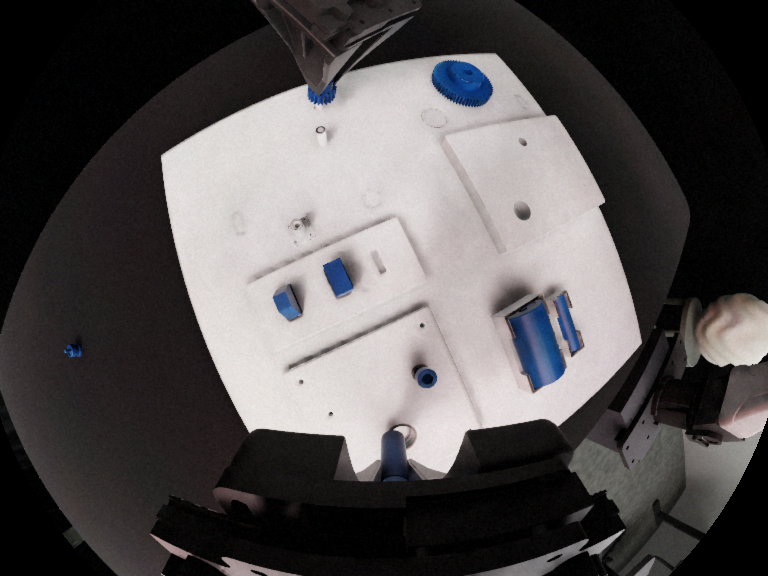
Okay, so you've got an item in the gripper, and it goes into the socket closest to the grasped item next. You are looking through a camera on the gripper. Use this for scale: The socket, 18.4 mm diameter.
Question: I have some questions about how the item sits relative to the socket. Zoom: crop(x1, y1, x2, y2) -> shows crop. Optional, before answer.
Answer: crop(340, 390, 450, 500)
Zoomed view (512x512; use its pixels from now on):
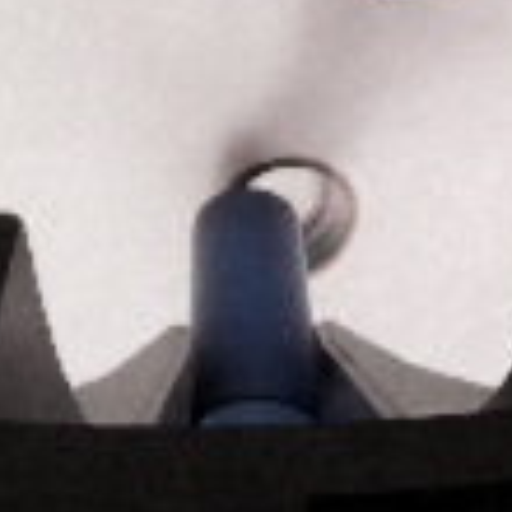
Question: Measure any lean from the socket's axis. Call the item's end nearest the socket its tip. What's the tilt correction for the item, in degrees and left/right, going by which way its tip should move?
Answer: 8° left
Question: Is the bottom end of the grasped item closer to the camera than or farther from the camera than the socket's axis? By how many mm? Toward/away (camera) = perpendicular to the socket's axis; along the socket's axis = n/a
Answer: closer, 6.0 mm
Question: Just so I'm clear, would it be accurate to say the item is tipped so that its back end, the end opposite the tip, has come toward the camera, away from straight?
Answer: No
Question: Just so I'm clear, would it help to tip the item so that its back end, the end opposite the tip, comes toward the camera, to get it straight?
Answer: Yes
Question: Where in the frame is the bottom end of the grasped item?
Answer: (246, 230)
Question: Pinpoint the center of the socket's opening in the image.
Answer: (288, 221)
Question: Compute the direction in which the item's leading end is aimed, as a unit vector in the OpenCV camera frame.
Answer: [0.01, -0.01, 1.00]
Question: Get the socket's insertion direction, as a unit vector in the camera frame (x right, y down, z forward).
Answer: [-0.11, 0.10, 0.99]
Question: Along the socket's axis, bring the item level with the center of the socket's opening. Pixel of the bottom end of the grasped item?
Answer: (237, 203)
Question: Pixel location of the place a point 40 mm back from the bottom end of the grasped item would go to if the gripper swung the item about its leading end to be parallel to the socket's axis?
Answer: (296, 370)
